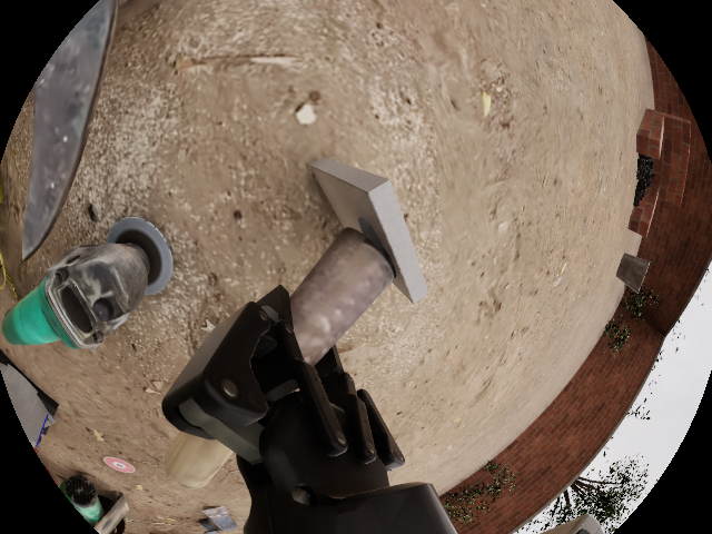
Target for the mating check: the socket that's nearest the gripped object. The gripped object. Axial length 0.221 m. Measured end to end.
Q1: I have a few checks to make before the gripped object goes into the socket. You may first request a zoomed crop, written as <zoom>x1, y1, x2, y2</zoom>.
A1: <zoom>240, 180, 450, 390</zoom>
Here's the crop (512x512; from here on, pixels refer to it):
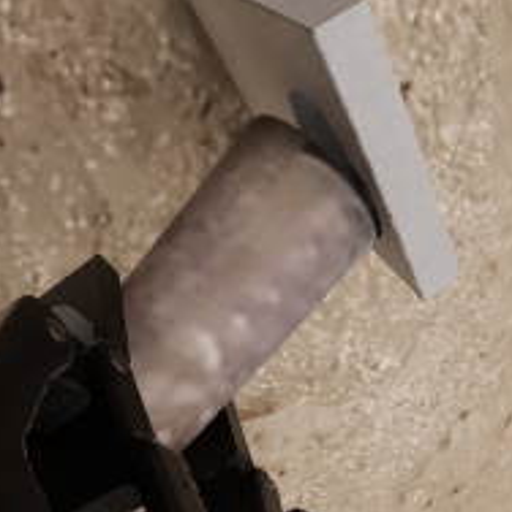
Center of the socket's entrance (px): [335, 165]
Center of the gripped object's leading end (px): [312, 182]
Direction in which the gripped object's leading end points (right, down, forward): [0.61, -0.73, 0.31]
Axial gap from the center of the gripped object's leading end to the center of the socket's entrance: 0.94 cm
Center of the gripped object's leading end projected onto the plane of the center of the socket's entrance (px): [338, 165]
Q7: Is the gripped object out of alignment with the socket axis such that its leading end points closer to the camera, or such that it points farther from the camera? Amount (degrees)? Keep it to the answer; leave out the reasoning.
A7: Farther, 13°
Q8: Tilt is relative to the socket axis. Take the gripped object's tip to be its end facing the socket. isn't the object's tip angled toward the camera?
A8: no
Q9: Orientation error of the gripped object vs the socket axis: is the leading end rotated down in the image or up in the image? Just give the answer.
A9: Up
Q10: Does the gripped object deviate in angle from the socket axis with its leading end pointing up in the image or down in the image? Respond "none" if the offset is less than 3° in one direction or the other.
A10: Up
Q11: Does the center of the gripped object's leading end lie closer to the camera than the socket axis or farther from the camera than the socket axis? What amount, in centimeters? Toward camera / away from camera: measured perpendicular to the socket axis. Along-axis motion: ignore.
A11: Can't tell exactly from this view: probably between 1.00 cm closer and 0.70 cm farther. A closer look or another angle would help.
